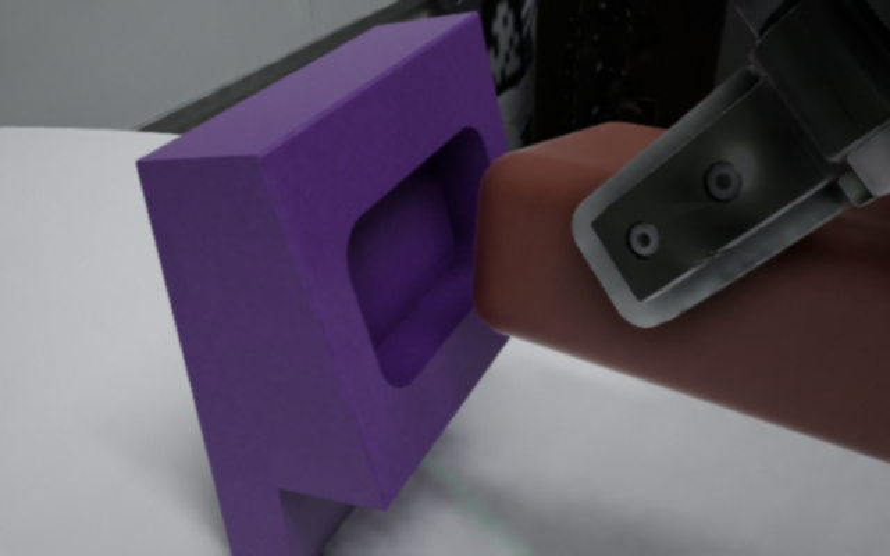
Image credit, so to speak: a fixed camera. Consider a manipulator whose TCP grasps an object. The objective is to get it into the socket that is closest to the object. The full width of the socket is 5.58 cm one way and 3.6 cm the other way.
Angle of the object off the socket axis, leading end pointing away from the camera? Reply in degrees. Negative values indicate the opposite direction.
2
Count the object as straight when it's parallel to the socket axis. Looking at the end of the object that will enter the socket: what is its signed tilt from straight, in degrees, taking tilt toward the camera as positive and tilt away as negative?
-2°
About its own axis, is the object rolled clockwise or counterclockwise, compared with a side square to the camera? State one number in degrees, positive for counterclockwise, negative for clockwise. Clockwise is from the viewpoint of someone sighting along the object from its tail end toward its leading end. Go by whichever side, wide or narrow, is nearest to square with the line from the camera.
19
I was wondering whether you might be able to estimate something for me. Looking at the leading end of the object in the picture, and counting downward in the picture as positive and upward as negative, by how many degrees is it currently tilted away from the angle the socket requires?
-13°
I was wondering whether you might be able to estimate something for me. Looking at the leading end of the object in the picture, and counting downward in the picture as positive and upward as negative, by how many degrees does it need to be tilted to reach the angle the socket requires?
+13°
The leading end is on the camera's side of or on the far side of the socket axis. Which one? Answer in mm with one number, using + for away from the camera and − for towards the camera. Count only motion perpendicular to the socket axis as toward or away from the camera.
13.3
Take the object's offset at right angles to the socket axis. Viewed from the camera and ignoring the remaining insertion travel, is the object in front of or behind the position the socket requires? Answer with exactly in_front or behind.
behind
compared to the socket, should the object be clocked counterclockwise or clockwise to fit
counterclockwise
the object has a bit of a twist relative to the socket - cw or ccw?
cw
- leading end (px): (532, 212)
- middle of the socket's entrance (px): (438, 250)
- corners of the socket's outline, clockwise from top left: (335, 236), (478, 114), (511, 259), (392, 406)
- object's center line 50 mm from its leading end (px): (780, 274)
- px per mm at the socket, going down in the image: 4.9
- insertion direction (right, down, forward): [-0.86, -0.03, 0.52]
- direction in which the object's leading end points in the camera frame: [-0.82, -0.26, 0.52]
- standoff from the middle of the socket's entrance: 14.5 mm
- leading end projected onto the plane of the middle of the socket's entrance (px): (471, 213)
